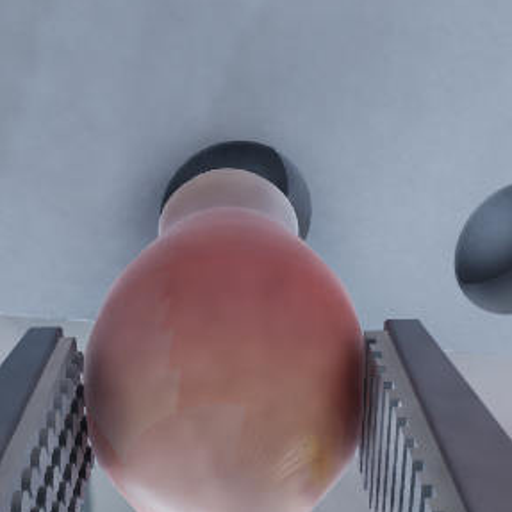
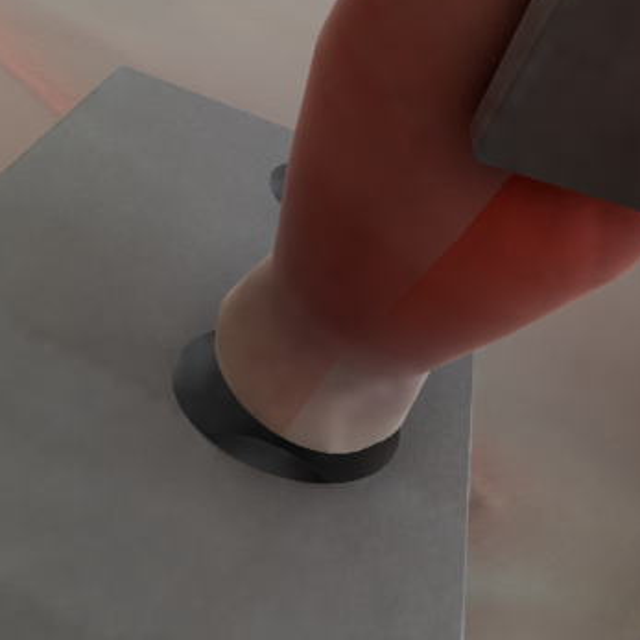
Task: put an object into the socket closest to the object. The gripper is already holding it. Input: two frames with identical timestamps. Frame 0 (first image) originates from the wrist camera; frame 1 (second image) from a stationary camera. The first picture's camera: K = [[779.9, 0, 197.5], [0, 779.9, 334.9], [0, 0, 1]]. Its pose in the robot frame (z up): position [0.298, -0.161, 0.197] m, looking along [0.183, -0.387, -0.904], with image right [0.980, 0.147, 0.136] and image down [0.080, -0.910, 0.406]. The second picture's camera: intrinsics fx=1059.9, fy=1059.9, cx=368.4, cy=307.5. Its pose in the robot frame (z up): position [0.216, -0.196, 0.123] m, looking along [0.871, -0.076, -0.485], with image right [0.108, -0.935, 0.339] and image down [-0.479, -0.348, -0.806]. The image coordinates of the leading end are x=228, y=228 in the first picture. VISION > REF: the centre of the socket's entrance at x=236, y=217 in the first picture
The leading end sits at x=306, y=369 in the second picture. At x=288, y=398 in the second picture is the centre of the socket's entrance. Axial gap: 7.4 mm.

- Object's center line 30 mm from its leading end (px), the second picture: x=430, y=209
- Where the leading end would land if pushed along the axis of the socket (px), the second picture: x=289, y=412

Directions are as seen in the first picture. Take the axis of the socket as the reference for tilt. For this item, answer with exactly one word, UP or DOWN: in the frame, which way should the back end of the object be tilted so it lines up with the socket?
UP

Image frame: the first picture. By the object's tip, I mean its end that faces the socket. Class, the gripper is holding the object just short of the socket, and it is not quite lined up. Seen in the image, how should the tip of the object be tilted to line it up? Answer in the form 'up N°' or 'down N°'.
down 10°
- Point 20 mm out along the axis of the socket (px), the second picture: x=336, y=277

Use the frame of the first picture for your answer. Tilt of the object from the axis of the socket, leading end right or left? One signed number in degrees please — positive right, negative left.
+10

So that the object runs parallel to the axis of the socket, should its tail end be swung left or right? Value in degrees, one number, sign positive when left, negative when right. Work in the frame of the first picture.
-10
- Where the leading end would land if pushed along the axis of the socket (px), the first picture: x=222, y=218
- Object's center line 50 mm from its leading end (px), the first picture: x=226, y=380

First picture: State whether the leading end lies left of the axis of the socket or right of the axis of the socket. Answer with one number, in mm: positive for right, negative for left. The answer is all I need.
-3

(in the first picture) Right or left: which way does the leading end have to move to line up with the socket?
Right
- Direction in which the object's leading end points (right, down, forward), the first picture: [0.04, -0.57, 0.82]
